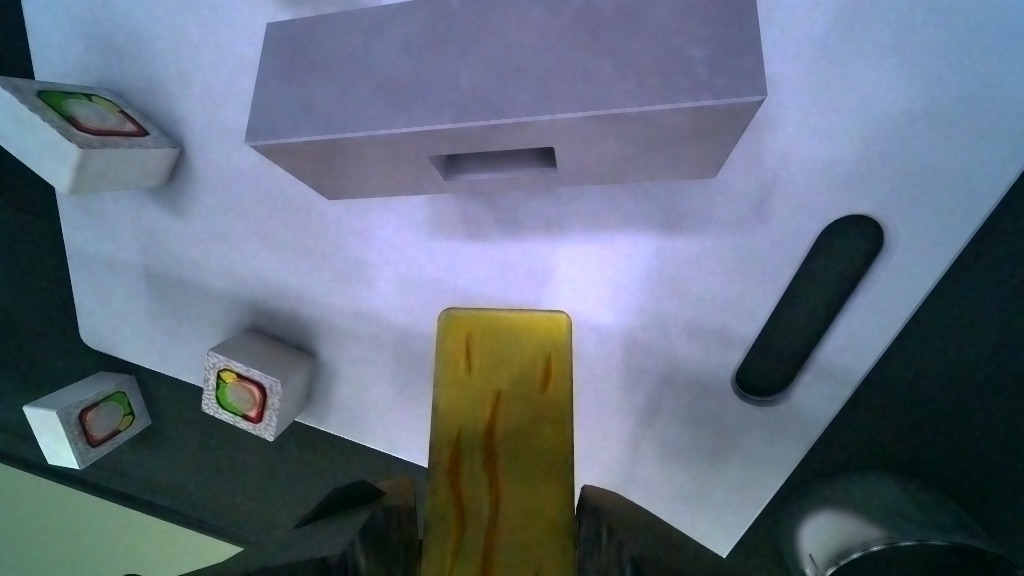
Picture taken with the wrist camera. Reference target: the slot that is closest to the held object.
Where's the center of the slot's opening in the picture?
[494, 165]

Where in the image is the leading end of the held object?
[504, 312]

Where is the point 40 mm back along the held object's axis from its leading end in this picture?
[499, 534]

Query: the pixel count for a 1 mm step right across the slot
4.7

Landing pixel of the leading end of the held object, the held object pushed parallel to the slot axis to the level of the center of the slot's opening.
[509, 170]

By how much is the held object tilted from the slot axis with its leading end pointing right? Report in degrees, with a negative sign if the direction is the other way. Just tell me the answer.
-0.5

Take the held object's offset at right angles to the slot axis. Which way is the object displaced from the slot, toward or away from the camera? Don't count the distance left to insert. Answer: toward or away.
away

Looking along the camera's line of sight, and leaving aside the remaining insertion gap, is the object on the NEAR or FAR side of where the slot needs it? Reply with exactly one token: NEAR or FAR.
FAR

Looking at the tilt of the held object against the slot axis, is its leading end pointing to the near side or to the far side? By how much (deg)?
Far side, 2.3°

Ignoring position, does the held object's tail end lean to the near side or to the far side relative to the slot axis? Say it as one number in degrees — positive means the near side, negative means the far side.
2.3

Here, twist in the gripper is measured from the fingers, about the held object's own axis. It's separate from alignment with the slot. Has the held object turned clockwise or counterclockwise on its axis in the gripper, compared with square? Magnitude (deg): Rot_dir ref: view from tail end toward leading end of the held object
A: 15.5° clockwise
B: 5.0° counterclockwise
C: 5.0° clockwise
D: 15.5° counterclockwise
C

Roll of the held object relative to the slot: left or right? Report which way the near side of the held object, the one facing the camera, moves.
Right

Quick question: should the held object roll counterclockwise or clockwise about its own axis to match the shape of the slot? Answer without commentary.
Counterclockwise

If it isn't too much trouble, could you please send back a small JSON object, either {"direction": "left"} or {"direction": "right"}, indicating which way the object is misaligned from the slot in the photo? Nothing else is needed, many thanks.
{"direction": "right"}

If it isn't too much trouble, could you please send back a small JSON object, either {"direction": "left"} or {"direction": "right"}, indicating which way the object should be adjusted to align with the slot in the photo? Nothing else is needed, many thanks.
{"direction": "left"}

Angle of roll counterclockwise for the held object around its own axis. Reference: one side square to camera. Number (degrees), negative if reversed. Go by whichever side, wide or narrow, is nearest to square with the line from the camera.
-2.4

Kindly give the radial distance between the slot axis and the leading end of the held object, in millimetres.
3.8 mm
